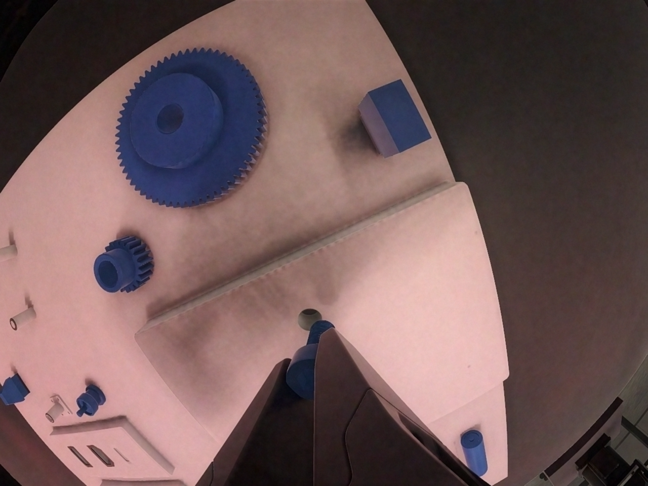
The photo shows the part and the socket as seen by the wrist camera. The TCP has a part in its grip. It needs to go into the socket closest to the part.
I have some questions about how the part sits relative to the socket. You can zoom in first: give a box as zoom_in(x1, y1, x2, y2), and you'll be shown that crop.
zoom_in(270, 280, 370, 380)
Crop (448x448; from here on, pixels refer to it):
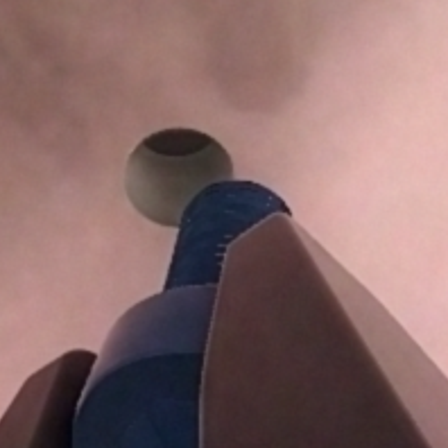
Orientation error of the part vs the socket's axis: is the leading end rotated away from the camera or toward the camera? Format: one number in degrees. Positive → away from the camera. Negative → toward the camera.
3
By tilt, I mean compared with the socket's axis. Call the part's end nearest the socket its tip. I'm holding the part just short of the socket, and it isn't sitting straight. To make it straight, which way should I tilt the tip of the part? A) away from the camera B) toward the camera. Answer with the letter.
B
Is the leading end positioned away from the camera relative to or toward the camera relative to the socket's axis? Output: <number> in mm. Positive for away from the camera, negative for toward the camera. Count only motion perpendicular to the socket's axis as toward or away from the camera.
-1.4
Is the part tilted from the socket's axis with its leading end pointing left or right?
right
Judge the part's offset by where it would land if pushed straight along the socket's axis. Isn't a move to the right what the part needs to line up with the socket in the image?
No
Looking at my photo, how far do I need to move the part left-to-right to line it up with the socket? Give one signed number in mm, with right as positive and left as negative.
-4.2 mm
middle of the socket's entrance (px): (179, 179)
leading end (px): (238, 227)
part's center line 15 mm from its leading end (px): (217, 330)
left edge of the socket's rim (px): (123, 183)
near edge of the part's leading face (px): (234, 176)
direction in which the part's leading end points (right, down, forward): [0.08, -0.15, 0.99]
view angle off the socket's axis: 26°
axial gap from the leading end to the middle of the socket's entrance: 11.8 mm
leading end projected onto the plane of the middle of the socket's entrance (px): (229, 160)
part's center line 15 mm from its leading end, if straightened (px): (252, 338)
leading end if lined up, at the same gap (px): (182, 249)
